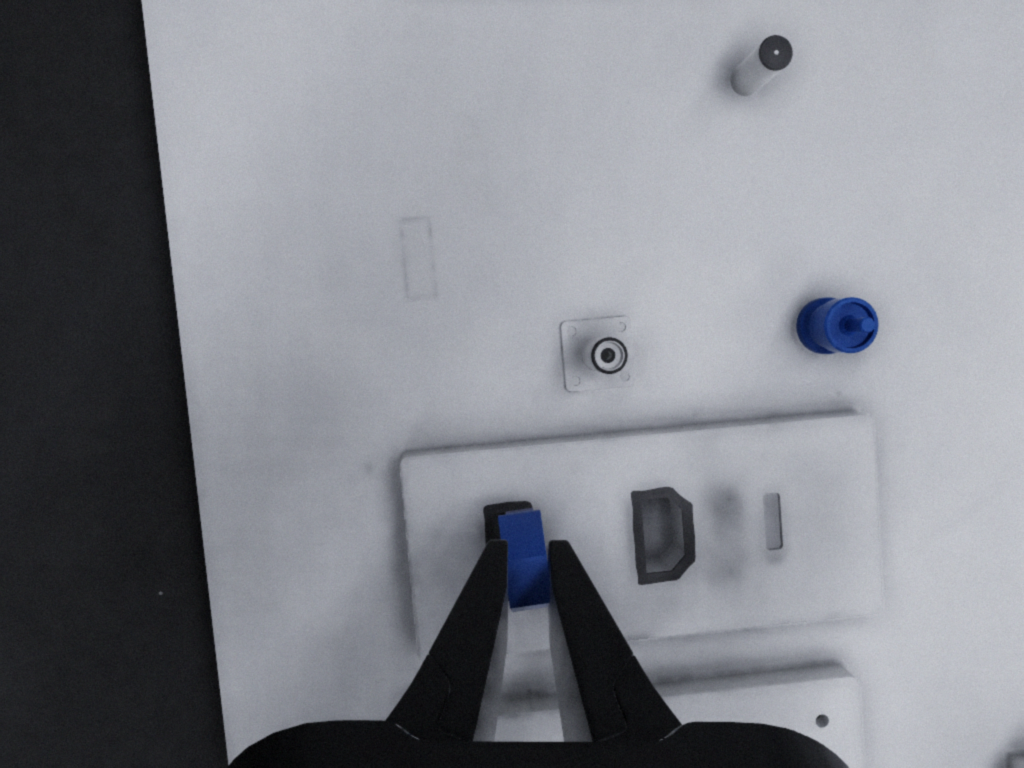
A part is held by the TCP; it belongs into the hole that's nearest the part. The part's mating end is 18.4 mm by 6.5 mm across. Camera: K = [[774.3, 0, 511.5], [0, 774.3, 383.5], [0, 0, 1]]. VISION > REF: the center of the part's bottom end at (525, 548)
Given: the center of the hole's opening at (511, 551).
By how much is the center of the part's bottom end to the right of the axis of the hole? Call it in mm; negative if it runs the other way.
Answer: 3.4
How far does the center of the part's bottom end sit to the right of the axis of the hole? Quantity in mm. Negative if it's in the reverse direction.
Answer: 3.4
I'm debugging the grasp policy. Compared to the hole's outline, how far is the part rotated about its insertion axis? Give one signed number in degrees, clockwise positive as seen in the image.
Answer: -3.6°
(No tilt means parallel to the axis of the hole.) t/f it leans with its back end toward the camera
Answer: true
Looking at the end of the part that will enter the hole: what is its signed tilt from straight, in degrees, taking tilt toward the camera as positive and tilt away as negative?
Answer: -1.7°
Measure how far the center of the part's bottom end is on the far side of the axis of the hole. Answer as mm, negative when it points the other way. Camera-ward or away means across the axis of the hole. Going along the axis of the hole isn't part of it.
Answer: -1.4
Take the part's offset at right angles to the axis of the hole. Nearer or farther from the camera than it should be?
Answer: nearer
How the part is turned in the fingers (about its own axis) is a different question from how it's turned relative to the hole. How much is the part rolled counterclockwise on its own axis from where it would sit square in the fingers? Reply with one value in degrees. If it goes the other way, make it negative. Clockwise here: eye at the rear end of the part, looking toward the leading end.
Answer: 8.5
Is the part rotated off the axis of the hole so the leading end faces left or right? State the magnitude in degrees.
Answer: Right, 2.7°
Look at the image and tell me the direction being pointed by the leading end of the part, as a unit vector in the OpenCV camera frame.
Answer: [0.00, -0.04, 1.00]
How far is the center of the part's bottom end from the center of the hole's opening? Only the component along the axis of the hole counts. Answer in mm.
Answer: 5.0 mm
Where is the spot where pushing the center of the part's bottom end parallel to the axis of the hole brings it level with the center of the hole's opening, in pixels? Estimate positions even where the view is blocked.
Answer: (523, 542)
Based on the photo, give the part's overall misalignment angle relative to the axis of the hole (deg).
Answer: 3.2°
